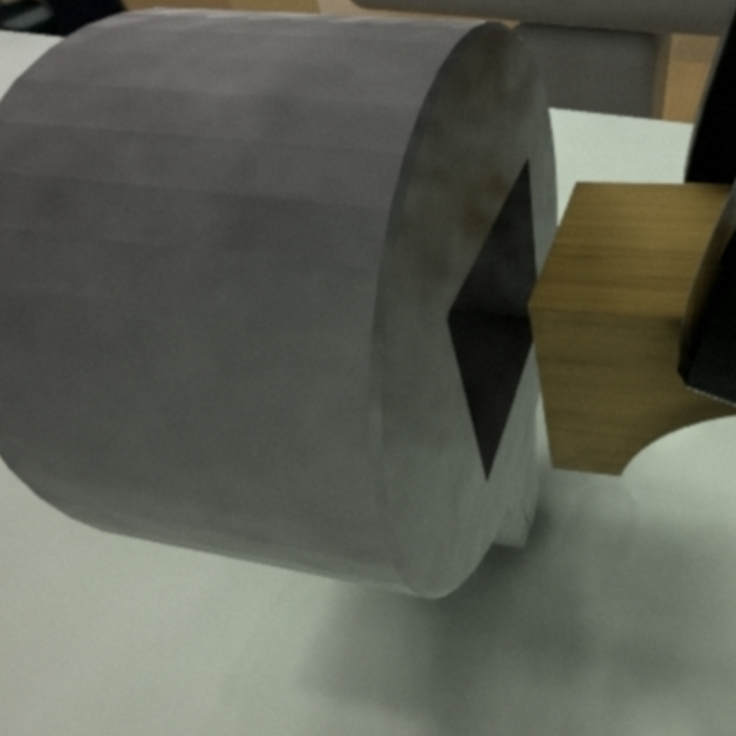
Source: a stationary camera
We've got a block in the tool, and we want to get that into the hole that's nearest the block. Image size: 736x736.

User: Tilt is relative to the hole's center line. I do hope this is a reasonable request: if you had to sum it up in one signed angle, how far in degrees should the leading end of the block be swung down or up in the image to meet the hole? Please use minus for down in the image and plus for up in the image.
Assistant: +2.8°
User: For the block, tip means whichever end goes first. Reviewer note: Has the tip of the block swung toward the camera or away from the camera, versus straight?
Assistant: The tip has swung 2.3° away from the camera.
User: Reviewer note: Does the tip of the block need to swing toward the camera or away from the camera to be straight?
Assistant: The tip needs to swing 2.3° toward the camera.
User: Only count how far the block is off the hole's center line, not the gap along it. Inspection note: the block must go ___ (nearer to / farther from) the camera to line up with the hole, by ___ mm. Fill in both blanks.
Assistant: Nearer to, 3 mm
